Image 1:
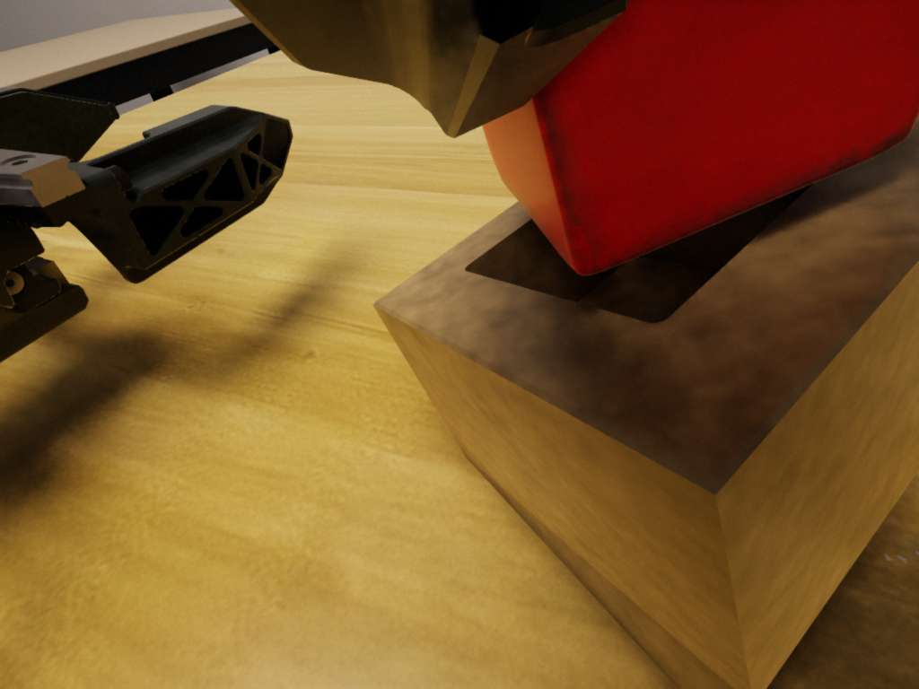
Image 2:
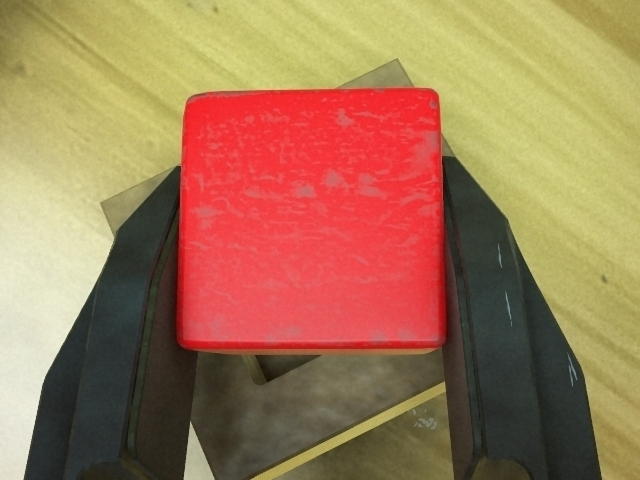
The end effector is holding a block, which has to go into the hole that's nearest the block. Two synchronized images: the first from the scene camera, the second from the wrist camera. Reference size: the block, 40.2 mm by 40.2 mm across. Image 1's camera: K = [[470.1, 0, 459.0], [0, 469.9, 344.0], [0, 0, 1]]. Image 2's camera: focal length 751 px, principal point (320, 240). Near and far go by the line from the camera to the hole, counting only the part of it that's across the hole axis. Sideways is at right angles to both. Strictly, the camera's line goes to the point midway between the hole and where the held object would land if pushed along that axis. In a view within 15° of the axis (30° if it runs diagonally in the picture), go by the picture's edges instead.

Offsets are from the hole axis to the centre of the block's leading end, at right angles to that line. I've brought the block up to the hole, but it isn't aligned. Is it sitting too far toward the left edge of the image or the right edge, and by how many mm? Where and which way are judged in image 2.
The right edge, 4 mm
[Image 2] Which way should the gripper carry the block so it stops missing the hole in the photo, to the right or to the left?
It should carry it to the left.
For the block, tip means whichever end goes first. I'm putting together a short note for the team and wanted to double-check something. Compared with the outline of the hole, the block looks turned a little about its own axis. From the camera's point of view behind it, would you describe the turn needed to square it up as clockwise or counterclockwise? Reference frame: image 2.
Counterclockwise
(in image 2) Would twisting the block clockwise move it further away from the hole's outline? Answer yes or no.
Yes
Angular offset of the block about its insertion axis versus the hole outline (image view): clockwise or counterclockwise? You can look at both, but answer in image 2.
clockwise
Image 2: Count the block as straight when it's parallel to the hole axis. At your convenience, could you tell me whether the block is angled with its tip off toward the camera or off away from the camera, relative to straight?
Away
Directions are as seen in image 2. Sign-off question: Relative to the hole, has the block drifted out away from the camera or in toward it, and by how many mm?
In toward the camera, 3 mm
